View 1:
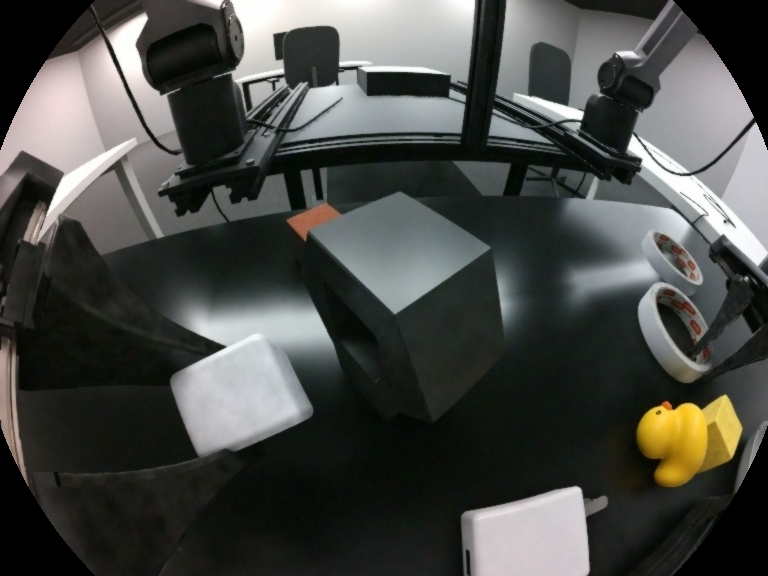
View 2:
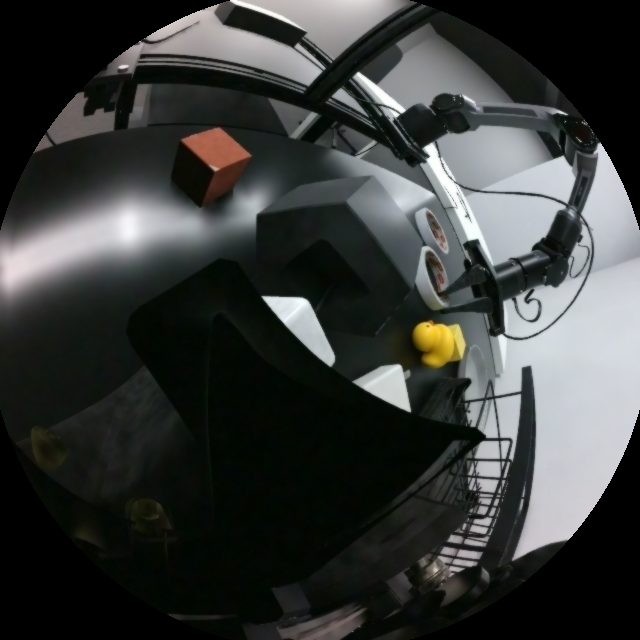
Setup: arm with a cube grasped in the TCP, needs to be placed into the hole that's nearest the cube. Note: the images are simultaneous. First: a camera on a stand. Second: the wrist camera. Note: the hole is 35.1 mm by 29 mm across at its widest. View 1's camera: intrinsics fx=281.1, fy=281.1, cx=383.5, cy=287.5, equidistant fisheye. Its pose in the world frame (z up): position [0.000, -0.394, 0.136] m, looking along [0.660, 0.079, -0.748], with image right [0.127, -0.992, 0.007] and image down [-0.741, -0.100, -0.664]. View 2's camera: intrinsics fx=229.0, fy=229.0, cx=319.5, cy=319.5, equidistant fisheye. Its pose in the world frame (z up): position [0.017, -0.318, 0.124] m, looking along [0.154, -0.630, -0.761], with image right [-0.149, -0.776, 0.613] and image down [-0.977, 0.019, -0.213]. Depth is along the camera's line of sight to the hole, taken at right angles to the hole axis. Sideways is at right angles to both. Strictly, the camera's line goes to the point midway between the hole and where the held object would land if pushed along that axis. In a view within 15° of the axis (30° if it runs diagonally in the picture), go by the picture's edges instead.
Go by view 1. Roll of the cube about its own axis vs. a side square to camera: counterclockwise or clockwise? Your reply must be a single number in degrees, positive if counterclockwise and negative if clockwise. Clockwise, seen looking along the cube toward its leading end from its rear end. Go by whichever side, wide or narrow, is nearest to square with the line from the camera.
9
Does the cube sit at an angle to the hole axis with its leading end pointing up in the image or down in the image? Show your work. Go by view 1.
Leading end at [292, 378]
30 mm back along its center line: [215, 413]
If it were straight, that would be at [217, 423]
The difference has a component of 9.6 px up in the image
At about 3.12 px/mm, that's 9.6 / 3.12 = 3.1 mm
Its rear end leans asin(3.1 / 30) = 6° that way, so its leading end points down in the image
Answer: down
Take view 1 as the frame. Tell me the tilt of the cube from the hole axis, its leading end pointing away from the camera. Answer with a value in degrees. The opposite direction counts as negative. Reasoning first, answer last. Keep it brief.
If it were straight, the cube would be seen about 90° from end-on
It's seen about 98° from end-on
Its rear end leans 98 - 90 = 8° away from the camera, so its leading end points towards the camera
Answer: -8
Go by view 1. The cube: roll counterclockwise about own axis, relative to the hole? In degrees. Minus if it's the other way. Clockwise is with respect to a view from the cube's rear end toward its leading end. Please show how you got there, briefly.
Across its leading end, its midline runs from [275, 341] to [311, 415]
Matched to the hole, that would run from [279, 346] to [308, 413]
So it's rolled about 20° clockwise
Answer: -20
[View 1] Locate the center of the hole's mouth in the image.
[352, 337]
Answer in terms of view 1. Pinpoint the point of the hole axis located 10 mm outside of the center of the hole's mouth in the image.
[328, 353]
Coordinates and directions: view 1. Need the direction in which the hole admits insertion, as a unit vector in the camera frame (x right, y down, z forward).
[0.77, -0.47, 0.42]
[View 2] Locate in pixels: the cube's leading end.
[291, 324]
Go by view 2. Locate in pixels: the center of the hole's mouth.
[320, 281]
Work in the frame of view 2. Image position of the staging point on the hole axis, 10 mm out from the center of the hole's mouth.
[309, 297]
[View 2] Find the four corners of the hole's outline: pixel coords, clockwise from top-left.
[276, 272], [323, 235], [372, 293], [318, 314]
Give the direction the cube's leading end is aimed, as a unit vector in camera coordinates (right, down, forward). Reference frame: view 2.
[0.56, -0.63, 0.54]
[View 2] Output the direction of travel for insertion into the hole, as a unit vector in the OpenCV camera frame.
[0.43, -0.72, 0.55]
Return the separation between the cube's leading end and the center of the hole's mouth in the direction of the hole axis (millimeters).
24.3 mm
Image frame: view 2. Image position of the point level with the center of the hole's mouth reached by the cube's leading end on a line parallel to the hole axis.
[320, 282]
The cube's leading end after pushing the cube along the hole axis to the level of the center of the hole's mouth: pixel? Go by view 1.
[353, 338]
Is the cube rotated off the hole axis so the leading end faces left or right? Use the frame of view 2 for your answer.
right
